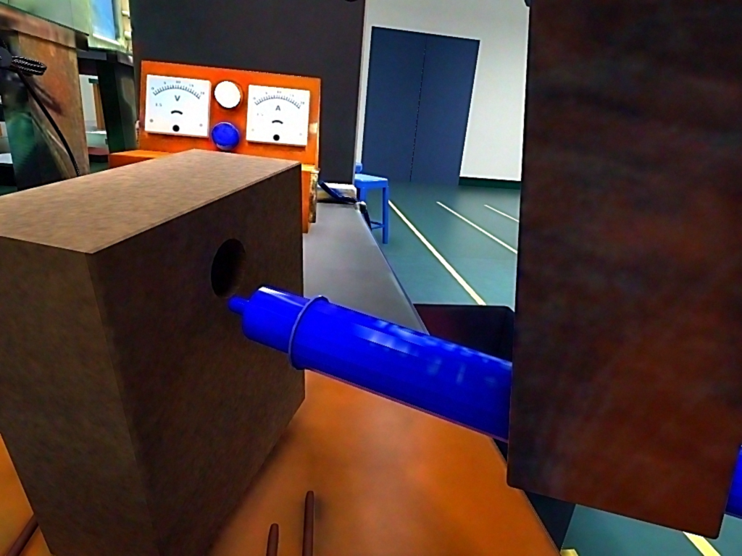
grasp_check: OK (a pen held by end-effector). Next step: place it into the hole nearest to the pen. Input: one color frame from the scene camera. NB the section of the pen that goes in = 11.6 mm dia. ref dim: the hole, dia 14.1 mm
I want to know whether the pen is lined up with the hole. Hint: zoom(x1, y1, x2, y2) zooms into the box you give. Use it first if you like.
zoom(130, 150, 430, 450)
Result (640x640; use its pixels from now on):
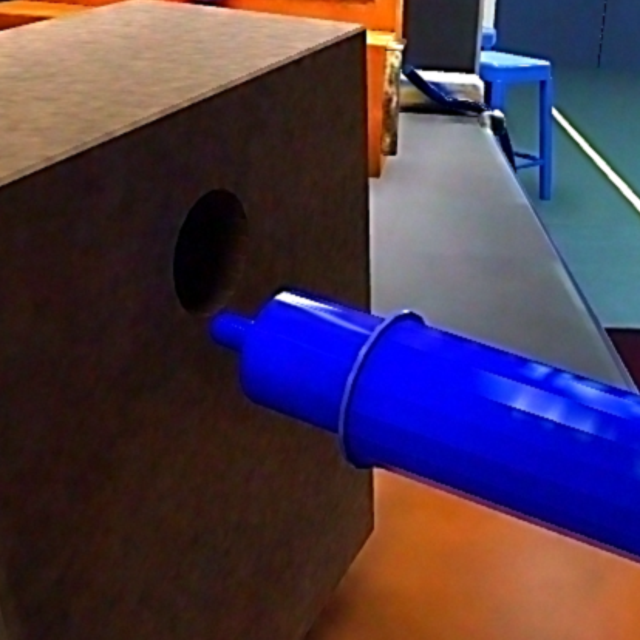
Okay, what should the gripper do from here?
Swing the pen's tail end 6° up in the image and 6° away from the camera, pivoting on its leading end. Move the pen 7.3 mm up in the image and 4.9 mm away from the camera. Then guide it straight in.
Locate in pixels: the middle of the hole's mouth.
(213, 253)
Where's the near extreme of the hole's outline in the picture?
(176, 243)
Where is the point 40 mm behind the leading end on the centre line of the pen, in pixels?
(581, 451)
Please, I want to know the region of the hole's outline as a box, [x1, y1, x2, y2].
[173, 188, 248, 317]
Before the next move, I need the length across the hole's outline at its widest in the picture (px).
131 px
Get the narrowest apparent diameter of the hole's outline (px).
71 px
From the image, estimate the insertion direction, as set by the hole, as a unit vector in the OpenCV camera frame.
[-0.96, -0.17, 0.24]
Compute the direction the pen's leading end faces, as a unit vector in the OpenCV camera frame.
[-0.90, -0.25, 0.34]
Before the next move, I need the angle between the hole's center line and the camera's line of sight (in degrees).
59°
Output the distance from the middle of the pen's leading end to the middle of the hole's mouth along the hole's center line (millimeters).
4.8 mm
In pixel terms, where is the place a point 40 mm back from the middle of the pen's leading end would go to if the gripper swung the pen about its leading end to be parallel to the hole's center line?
(601, 406)
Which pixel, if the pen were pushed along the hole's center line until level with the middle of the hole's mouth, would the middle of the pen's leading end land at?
(172, 316)
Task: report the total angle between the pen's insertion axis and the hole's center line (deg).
8°
